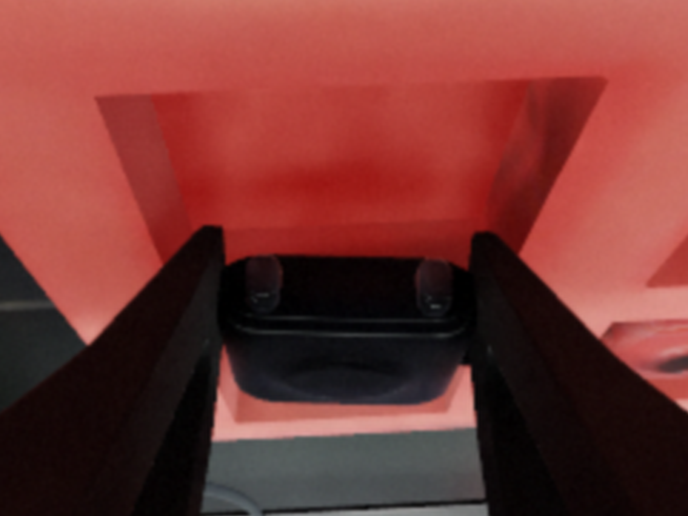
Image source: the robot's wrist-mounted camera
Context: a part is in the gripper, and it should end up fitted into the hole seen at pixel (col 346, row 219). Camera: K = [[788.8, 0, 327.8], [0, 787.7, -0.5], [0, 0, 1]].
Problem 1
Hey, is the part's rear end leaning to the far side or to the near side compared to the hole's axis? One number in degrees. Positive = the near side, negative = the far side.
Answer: 1

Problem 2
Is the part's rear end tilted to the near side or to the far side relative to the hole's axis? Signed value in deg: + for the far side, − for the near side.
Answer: -1

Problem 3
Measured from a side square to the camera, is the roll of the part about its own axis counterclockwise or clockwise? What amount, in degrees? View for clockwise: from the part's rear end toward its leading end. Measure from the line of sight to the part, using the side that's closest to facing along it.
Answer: 1° clockwise

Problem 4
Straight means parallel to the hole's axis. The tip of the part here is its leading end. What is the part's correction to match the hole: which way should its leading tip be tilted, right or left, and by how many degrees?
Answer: Left, 4 degrees

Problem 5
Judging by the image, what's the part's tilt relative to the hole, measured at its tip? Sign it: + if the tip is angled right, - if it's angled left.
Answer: 4°

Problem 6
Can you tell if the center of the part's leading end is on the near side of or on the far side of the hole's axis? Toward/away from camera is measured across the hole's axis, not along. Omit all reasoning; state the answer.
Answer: Far side

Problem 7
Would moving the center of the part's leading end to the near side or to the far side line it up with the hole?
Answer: Near side

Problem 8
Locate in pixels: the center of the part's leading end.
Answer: [344, 307]

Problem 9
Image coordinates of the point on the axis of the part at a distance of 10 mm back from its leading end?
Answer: [343, 380]

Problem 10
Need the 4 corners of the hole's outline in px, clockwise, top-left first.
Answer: [88, 91], [612, 71], [500, 296], [180, 311]

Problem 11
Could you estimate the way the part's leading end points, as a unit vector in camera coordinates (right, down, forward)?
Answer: [0.02, -0.76, 0.65]

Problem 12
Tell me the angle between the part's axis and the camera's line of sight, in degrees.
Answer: 71

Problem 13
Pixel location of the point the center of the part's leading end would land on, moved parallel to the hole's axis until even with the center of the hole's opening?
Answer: [343, 298]

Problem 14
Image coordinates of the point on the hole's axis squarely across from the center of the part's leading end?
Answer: [346, 230]
